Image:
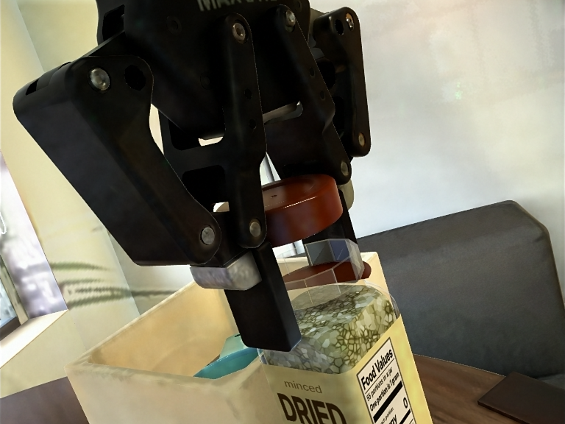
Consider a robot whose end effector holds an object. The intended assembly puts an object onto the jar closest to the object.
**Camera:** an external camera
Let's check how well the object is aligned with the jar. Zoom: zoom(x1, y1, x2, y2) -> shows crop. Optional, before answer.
zoom(180, 120, 400, 340)
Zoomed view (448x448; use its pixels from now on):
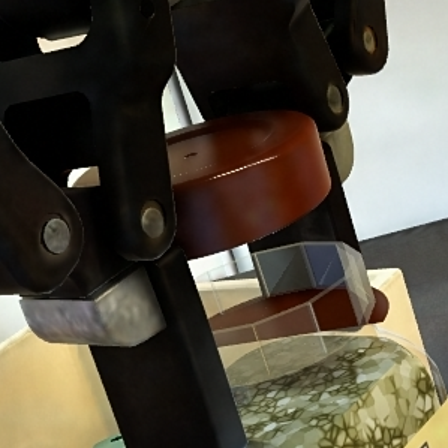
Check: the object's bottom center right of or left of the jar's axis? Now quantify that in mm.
Left, 3.5 mm
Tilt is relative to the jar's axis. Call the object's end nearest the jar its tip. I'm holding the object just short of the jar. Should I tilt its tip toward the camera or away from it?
Toward the camera.
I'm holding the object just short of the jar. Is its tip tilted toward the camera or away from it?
Away from the camera.
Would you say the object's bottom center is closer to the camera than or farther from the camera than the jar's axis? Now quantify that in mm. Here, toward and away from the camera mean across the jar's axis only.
Farther, 2.7 mm
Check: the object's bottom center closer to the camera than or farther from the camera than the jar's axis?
Farther
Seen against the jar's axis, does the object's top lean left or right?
Right
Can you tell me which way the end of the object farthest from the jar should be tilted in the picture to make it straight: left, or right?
Left
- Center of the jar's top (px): [253, 285]
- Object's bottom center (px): [208, 215]
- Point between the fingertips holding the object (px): [268, 392]
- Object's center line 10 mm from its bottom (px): [192, 162]
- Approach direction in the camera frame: [0.32, 0.92, 0.21]
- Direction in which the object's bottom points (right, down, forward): [0.28, 0.92, 0.26]
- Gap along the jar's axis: 14.0 mm
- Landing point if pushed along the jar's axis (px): [233, 287]
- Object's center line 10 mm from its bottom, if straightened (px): [190, 162]
